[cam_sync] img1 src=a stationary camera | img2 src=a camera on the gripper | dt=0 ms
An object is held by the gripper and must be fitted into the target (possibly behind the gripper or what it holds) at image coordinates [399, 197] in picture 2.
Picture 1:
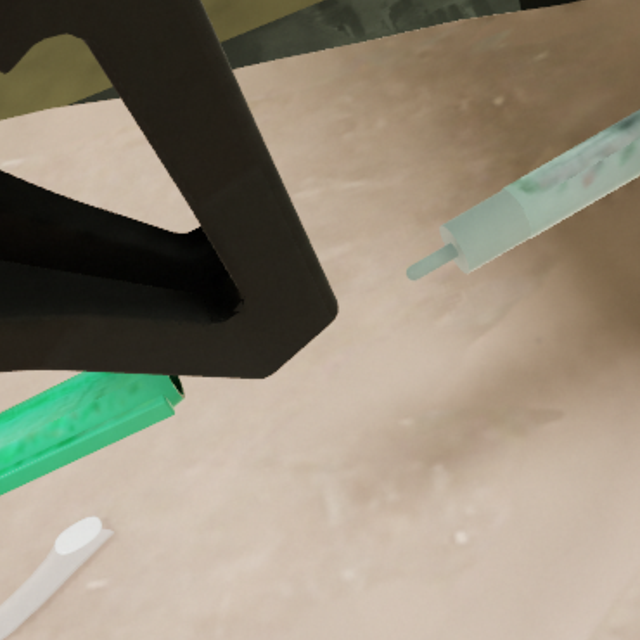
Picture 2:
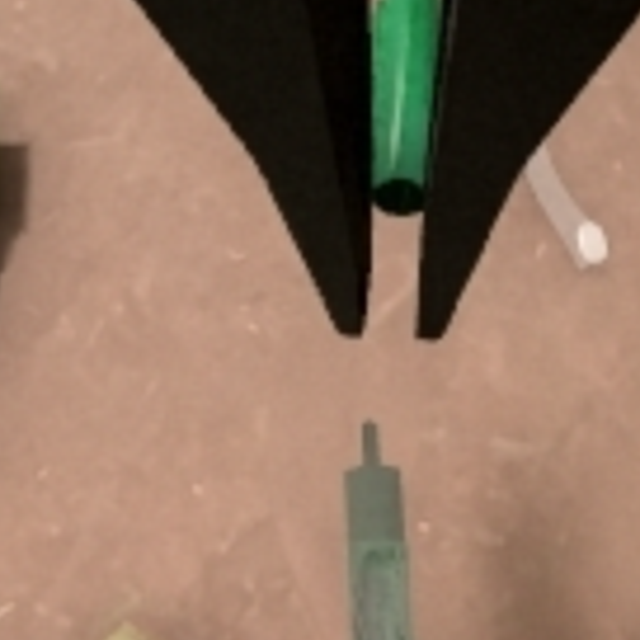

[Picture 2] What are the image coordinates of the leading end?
[369, 420]
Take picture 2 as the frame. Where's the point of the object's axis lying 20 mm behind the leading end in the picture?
[377, 574]
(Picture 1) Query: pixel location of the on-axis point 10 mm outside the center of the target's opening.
[236, 337]
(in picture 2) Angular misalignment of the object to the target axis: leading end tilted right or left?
left
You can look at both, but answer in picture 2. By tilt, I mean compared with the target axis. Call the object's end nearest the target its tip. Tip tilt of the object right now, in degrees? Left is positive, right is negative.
+6.8°
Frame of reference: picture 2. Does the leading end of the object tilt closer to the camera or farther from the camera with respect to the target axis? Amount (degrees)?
closer, 0.4°
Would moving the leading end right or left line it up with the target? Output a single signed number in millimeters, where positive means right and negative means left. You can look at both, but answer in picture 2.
2.0
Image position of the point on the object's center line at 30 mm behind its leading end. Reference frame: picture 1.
[605, 162]
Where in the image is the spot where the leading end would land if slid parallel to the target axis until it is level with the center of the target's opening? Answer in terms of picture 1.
[178, 387]
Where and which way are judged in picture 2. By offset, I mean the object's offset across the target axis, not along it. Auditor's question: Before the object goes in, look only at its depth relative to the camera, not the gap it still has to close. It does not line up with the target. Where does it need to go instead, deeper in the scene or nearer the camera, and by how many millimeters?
Nearer the camera, 1.7 mm
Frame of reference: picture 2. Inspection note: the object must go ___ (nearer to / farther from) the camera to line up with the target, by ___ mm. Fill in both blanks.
Nearer to, 1.7 mm
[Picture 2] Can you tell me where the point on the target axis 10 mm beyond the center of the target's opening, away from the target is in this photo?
[395, 257]
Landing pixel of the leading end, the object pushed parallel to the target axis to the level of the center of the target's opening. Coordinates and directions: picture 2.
[385, 204]
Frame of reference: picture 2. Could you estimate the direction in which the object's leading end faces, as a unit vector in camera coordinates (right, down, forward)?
[-0.06, -0.94, 0.34]
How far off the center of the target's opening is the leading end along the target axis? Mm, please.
33.8 mm
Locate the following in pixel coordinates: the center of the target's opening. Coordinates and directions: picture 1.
[170, 369]
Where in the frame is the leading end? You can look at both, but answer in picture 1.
[407, 277]
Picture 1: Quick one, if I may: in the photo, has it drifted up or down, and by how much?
Down, 2.6 mm
